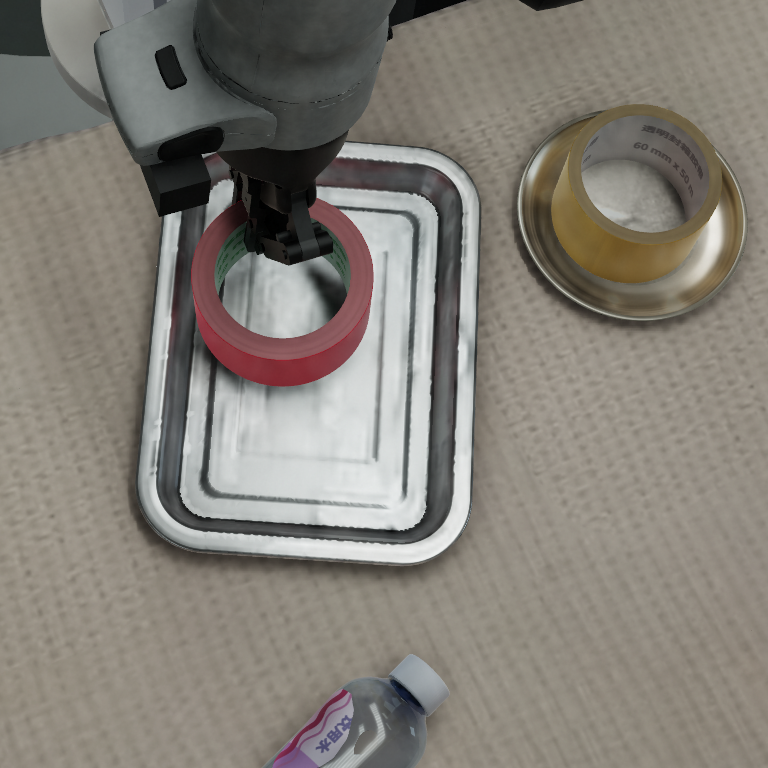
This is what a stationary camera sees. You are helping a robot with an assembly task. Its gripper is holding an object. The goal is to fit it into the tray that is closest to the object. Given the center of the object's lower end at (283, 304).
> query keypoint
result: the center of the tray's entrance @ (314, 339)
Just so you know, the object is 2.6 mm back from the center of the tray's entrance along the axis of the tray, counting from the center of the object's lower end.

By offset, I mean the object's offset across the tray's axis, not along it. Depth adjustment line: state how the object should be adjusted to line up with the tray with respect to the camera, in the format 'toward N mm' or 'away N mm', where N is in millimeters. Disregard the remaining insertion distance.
toward 18.8 mm
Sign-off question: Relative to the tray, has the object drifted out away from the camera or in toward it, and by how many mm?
Out away from the camera, 18.8 mm
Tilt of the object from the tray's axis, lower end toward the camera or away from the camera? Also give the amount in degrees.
Away, 1 degree
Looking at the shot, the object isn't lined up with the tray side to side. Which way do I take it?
Right
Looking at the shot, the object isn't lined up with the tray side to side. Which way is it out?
Left
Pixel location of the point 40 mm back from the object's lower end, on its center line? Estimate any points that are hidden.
(282, 278)
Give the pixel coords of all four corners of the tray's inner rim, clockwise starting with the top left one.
(189, 145), (463, 167), (449, 546), (152, 526)
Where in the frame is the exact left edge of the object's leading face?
(195, 296)
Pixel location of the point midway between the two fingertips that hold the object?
(257, 221)
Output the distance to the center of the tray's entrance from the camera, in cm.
100.2 cm
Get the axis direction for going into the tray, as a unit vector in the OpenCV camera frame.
[-0.08, 0.34, 0.94]
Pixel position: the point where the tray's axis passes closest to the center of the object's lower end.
(315, 337)
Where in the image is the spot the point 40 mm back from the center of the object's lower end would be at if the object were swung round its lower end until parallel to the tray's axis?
(284, 276)
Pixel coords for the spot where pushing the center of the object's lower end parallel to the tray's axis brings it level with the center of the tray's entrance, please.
(282, 305)
